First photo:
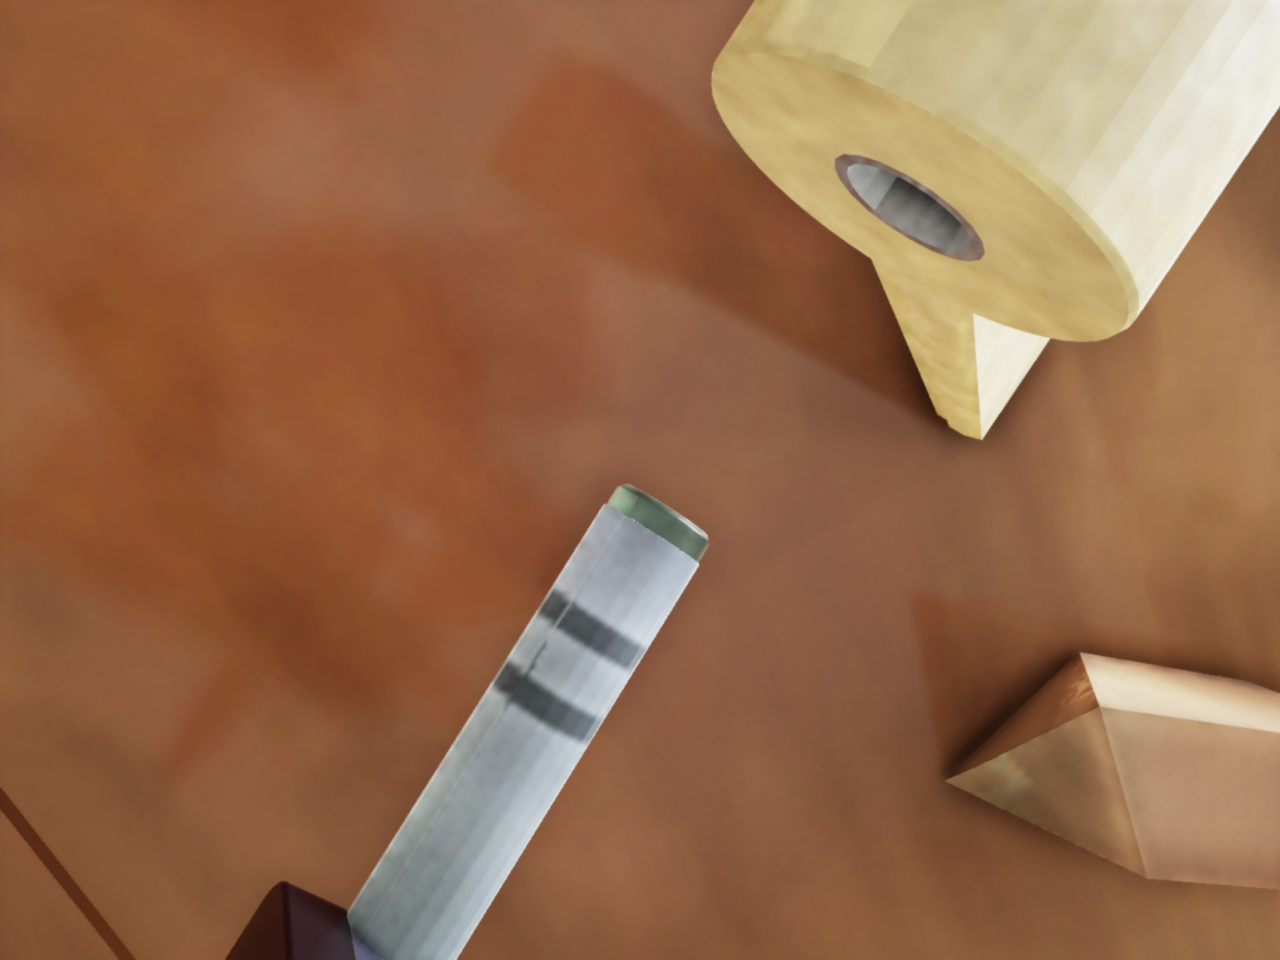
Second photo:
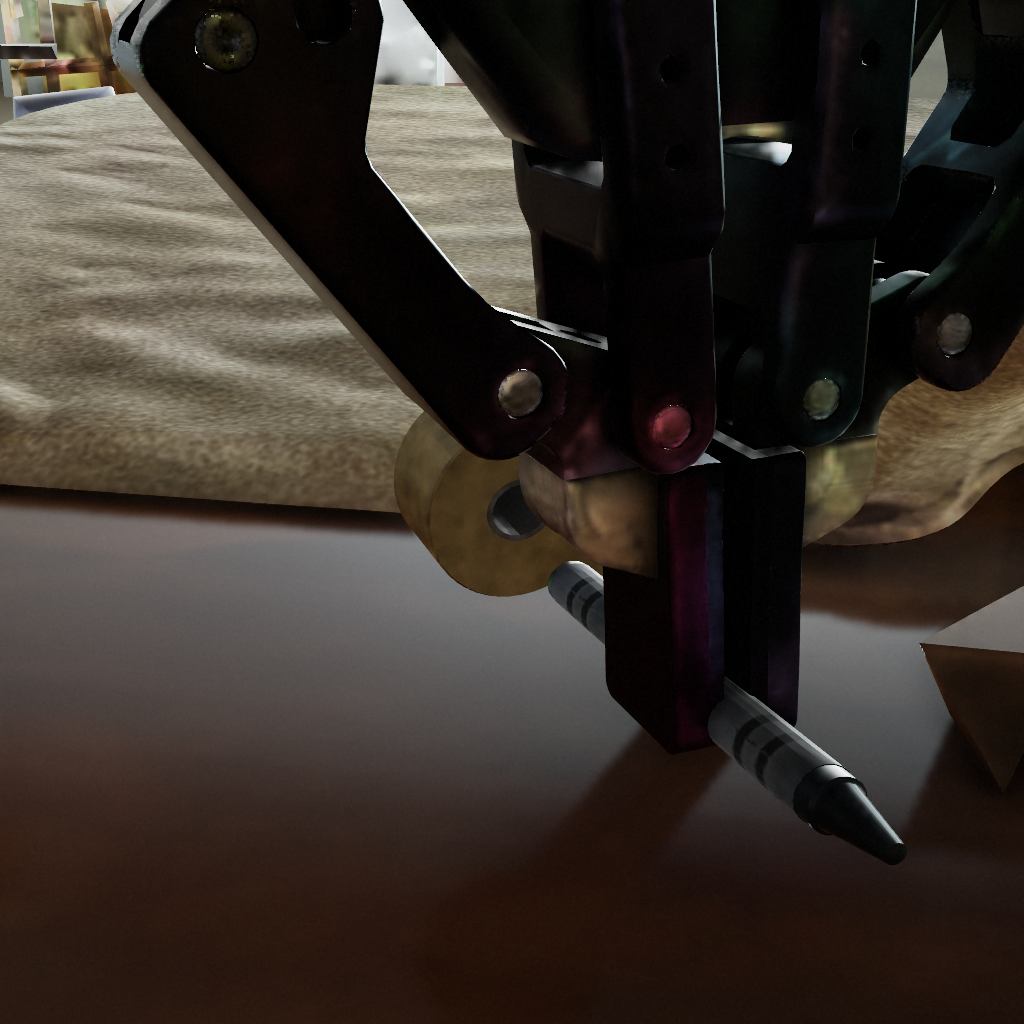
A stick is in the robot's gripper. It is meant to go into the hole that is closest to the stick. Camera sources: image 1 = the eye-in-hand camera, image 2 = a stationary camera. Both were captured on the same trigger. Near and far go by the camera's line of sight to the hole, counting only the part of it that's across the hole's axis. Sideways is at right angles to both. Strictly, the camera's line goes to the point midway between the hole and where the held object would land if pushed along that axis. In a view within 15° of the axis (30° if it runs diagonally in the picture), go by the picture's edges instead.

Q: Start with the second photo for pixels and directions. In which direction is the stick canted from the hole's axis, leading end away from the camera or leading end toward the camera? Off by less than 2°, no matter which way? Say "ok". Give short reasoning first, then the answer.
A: If it were straight, the stick would be seen about 35° from end-on
It's seen about 29° from end-on
Its rear end leans 35 - 29 = 6° toward the camera, so its leading end points away from the camera
So: away

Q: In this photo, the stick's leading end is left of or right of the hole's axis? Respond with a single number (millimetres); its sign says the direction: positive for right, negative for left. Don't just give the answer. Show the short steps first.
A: Leading end at (569, 581), hole at (520, 510)
Gap along the axis ≈ 26.5 mm
Pushed straight in, it lands at (508, 515)
Its miss has a component of 12.9 px left
Scale that way ≈ 5.87 px/mm
Offset = 12.9 / 5.87 = 2.2 mm
So: -2.2
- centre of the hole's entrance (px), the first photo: (907, 209)
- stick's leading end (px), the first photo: (667, 509)
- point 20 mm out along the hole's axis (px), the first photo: (747, 450)
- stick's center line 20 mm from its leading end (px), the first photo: (512, 758)
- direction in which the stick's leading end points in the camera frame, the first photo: [0.53, -0.84, 0.09]
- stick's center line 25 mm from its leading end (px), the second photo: (635, 637)
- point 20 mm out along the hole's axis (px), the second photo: (566, 558)
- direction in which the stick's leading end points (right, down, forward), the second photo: [-0.34, -0.28, 0.90]
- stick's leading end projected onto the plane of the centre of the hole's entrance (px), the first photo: (879, 189)

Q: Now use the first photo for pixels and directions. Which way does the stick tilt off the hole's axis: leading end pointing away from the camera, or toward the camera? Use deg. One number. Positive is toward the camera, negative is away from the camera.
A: -7

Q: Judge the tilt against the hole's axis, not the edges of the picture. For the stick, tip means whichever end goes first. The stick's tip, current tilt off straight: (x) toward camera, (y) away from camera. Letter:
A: y

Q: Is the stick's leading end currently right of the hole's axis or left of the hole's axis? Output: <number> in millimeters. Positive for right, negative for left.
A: -2.4

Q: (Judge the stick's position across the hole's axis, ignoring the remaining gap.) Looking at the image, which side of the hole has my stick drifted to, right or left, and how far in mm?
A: Left, 2.4 mm
